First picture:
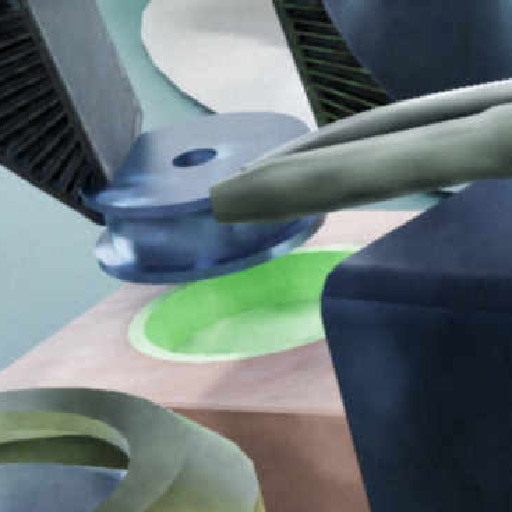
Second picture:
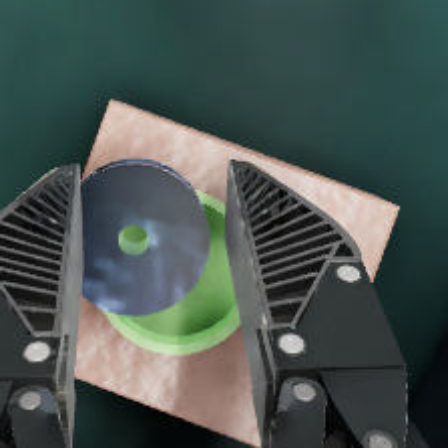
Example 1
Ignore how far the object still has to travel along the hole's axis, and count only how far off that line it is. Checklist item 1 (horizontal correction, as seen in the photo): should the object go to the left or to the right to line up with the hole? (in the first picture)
Right
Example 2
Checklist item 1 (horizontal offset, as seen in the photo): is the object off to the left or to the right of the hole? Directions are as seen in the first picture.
Left
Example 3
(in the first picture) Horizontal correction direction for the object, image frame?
right
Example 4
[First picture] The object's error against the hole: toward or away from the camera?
Away
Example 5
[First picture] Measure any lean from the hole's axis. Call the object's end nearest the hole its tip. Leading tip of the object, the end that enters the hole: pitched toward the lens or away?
Away
